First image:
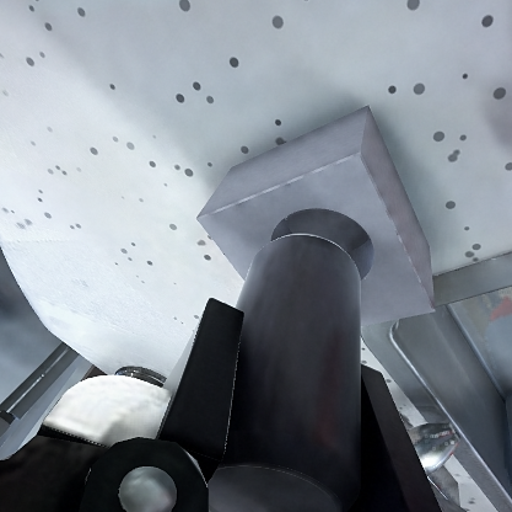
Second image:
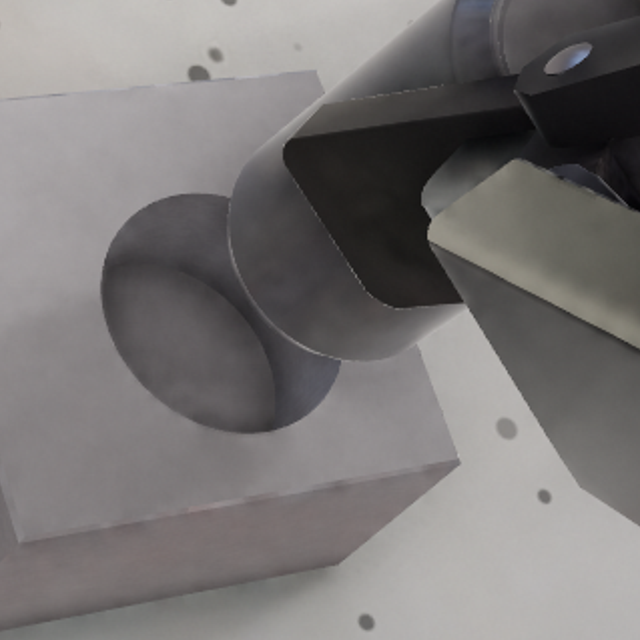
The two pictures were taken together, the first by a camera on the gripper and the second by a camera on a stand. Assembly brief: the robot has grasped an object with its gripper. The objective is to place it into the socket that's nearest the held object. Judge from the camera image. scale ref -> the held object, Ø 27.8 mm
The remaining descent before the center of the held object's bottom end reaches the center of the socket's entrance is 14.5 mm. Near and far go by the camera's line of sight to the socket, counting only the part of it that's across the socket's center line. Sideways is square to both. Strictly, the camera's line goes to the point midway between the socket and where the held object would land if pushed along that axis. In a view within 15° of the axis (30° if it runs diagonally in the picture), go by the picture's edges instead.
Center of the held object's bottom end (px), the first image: (306, 271)
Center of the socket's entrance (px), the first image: (321, 252)
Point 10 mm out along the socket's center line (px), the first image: (315, 275)
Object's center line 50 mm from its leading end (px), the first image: (270, 472)
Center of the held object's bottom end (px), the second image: (322, 257)
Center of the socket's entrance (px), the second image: (224, 311)
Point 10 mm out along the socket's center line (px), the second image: (261, 273)
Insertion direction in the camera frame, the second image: [-0.45, 0.45, 0.77]
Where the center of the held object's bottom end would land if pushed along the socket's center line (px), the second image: (267, 312)
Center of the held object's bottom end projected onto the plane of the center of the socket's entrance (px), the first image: (315, 237)

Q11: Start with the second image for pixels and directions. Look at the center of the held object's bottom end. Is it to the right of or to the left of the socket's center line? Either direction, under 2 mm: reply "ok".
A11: Right

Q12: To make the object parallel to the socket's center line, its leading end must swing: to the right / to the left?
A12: Right

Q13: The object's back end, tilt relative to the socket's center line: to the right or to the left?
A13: Right

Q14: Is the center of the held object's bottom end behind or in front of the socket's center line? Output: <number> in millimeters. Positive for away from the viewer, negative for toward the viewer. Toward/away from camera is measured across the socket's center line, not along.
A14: +4.2
